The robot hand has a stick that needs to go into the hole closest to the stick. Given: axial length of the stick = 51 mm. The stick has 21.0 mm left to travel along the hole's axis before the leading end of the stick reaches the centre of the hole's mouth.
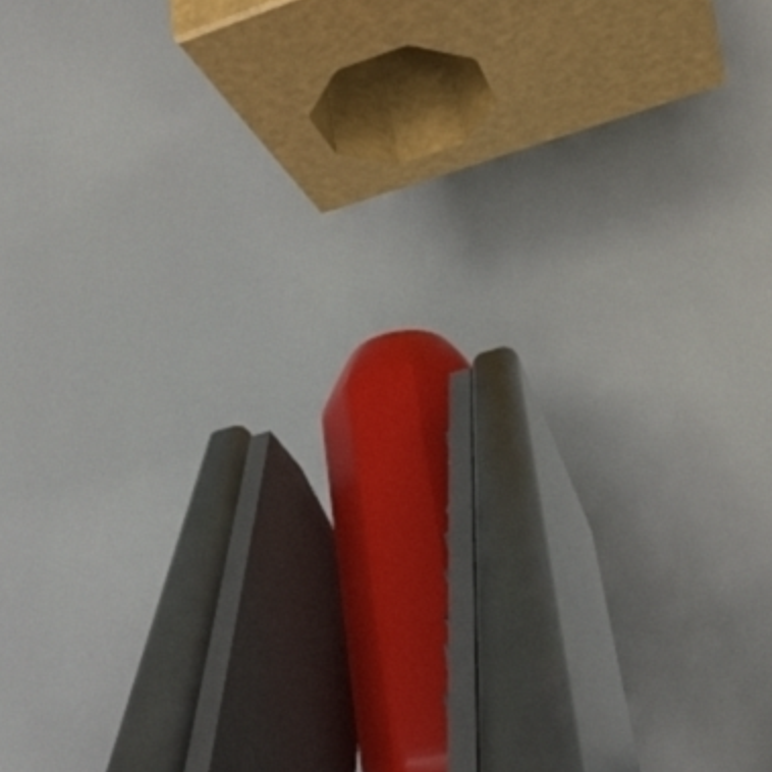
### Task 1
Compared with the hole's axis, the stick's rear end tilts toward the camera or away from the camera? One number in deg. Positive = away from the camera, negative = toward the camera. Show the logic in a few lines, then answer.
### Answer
If it were straight, the stick would be seen about 64° from end-on
It's seen about 61° from end-on
Its rear end leans 64 - 61 = 3° toward the camera, so its leading end points away from the camera
=> -3
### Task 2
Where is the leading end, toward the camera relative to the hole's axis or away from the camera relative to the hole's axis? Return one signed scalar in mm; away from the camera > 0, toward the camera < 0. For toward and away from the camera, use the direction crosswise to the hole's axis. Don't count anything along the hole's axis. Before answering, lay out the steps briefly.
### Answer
Leading end at (400, 354), hole at (403, 108)
Gap along the axis ≈ 21.0 mm
Pushed straight in, it lands at (375, 191)
Its miss has a component of 76.6 px away from the camera
Scale that way ≈ 5.33 px/mm
Offset = 76.6 / 5.33 = 14.4 mm
=> 14.4
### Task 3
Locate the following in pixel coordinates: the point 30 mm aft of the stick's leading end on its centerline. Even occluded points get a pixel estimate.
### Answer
(440, 623)
